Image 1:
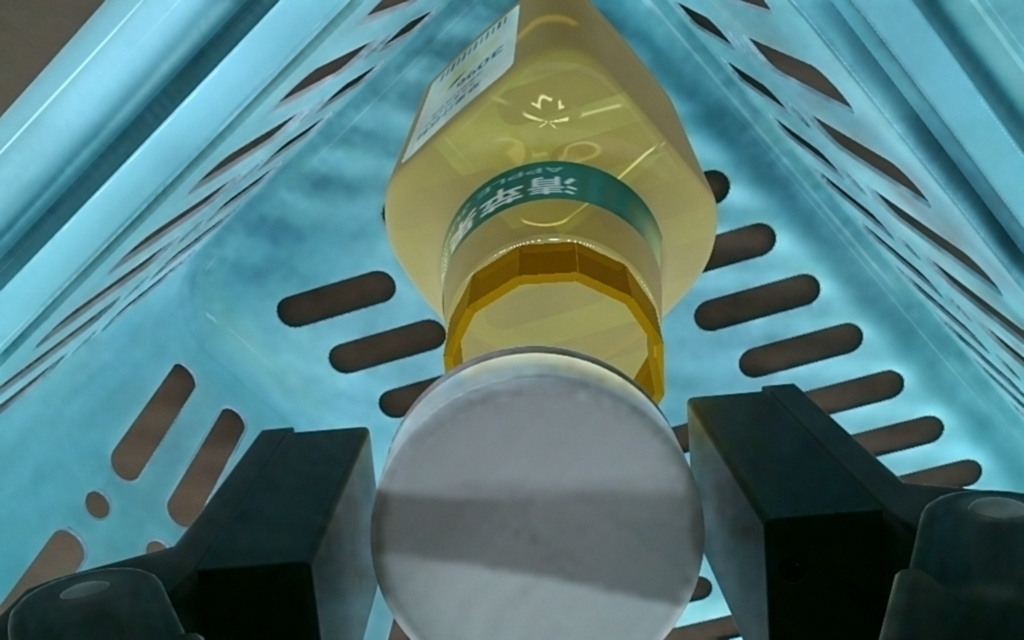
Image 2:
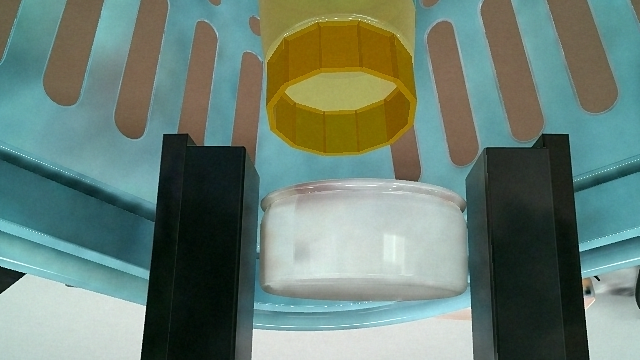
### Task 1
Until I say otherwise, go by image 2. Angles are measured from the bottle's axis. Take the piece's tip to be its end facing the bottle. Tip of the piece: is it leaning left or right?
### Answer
Right.

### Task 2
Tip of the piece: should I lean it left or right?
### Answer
Left.

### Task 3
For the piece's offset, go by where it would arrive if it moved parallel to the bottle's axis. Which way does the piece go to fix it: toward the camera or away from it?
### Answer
Away from the camera, 4.3 mm.

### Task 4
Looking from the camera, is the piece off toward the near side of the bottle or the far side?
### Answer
Near side

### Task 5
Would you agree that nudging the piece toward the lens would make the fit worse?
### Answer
Yes

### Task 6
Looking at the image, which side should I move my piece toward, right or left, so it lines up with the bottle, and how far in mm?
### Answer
Left, 3.3 mm

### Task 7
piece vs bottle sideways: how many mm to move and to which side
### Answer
3.3 mm, left

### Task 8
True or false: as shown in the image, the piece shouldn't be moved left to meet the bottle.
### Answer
False

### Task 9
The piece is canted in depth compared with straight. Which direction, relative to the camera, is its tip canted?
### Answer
Toward the camera

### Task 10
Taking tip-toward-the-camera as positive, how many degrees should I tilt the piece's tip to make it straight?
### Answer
-15 degrees

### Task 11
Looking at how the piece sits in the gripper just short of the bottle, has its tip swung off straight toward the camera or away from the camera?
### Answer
Its tip has swung 15° toward the camera.
